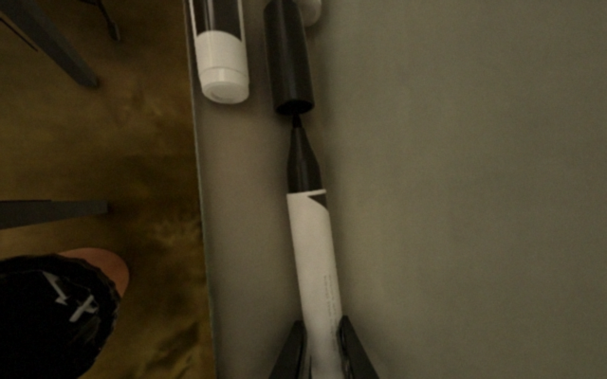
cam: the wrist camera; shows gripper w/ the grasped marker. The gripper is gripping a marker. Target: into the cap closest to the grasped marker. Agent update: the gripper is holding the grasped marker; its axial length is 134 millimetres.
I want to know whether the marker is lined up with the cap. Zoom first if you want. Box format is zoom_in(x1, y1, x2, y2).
zoom_in(240, 80, 360, 200)
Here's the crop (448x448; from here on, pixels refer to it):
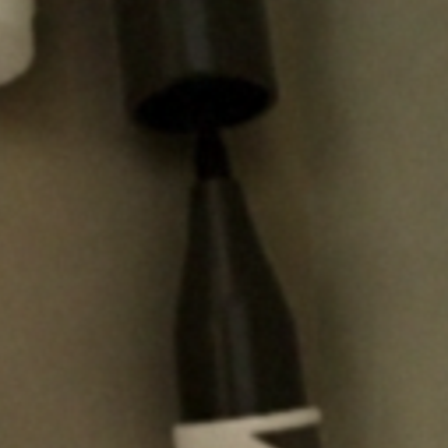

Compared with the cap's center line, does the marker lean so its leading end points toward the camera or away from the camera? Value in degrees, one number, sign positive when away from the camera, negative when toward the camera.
1

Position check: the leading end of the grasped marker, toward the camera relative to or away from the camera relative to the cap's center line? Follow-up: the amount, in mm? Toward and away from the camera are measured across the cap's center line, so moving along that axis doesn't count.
Away, 2.8 mm

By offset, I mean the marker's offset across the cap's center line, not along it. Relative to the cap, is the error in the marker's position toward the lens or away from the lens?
Away from the lens

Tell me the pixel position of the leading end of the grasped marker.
(206, 123)

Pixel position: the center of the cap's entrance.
(202, 107)

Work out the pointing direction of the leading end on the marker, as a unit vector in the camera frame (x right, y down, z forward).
[-0.13, -0.99, -0.02]

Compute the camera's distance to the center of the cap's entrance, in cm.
8.7 cm

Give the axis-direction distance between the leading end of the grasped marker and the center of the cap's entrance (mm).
0.8 mm

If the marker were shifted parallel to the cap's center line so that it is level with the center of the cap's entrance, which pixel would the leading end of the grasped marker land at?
(205, 117)
